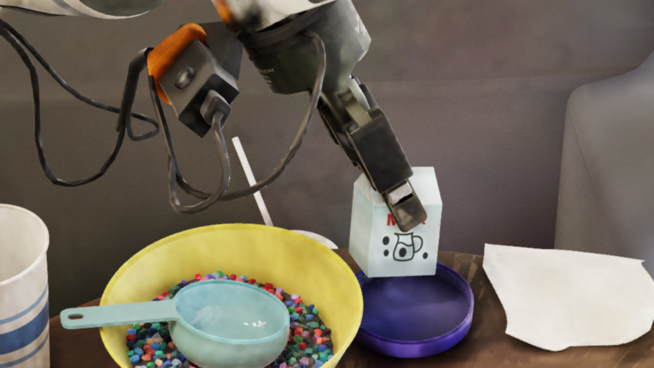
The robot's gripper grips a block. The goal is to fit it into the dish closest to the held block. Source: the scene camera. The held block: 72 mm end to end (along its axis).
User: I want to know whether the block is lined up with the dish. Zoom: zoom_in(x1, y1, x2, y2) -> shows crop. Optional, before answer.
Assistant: zoom_in(270, 128, 510, 368)
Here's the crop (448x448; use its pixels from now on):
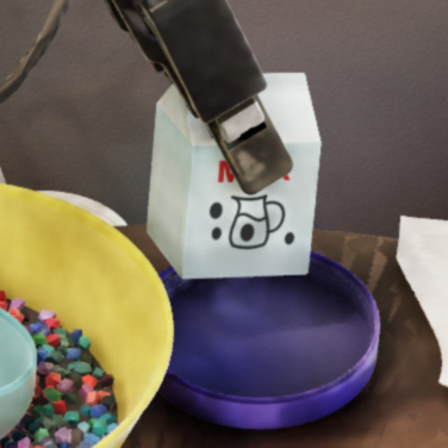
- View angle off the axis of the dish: 48 degrees
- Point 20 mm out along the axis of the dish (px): (258, 278)
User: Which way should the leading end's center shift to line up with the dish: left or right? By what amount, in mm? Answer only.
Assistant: Right, 12.2 mm
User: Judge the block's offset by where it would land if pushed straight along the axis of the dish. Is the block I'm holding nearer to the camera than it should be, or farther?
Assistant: It's farther than it should be.
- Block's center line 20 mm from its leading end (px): (230, 205)
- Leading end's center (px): (225, 254)
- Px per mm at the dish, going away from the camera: 1.7
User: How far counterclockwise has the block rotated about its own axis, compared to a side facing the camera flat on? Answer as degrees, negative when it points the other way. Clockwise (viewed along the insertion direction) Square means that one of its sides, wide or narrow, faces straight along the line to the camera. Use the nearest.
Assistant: 19
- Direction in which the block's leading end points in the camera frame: [-0.06, 0.94, 0.33]
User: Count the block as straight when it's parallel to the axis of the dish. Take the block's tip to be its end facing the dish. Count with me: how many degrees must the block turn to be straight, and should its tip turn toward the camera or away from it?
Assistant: 18 degrees, away from the camera.
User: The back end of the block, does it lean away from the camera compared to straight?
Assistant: Yes
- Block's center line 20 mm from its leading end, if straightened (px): (225, 213)
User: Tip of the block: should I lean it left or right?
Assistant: Right.
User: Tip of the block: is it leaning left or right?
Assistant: Left.
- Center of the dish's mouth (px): (257, 318)
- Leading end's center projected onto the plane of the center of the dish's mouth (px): (226, 282)
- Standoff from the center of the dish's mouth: 14.2 mm
